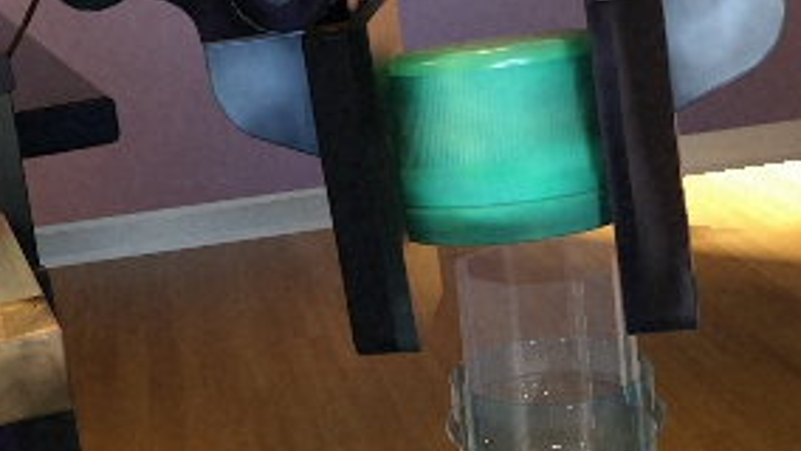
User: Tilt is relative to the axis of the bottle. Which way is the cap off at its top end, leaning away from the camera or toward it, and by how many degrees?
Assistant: Away from the camera, 6°
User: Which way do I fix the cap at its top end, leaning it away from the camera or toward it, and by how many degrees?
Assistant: Toward the camera, 6°
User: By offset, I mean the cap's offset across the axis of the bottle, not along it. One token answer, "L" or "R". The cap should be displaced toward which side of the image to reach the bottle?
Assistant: R
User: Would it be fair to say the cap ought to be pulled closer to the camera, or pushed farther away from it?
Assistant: pushed
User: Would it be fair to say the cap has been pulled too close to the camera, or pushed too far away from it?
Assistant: pulled
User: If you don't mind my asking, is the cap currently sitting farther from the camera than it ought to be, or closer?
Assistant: closer
